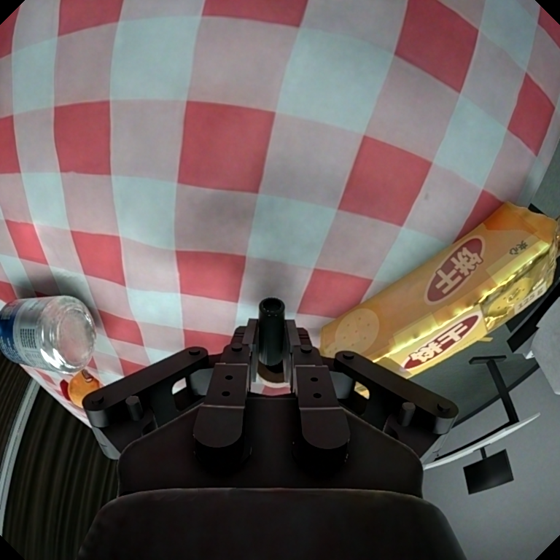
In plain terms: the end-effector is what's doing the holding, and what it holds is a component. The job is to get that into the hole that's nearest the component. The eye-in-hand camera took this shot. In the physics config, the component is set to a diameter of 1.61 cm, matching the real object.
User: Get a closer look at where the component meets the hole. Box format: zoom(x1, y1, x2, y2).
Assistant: zoom(200, 280, 310, 390)
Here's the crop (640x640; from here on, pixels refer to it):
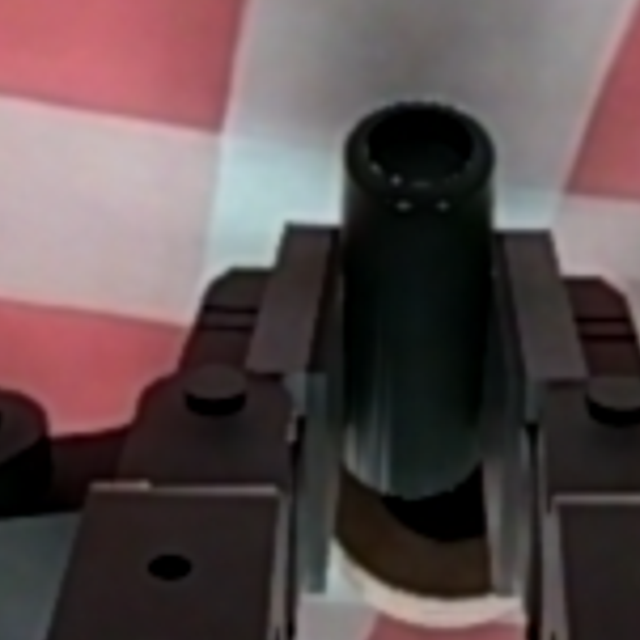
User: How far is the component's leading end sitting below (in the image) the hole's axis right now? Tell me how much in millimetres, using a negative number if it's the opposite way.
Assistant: +0.7
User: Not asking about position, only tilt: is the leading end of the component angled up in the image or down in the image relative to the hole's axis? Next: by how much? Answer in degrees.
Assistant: down, 21°
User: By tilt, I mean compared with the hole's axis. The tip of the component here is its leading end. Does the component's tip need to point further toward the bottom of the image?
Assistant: No
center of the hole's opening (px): (450, 468)
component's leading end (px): (411, 438)
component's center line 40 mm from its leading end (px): (418, 175)
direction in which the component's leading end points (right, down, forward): [-0.04, 0.80, 0.60]
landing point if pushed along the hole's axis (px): (410, 473)
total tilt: 21°
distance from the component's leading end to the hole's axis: 4.8 mm
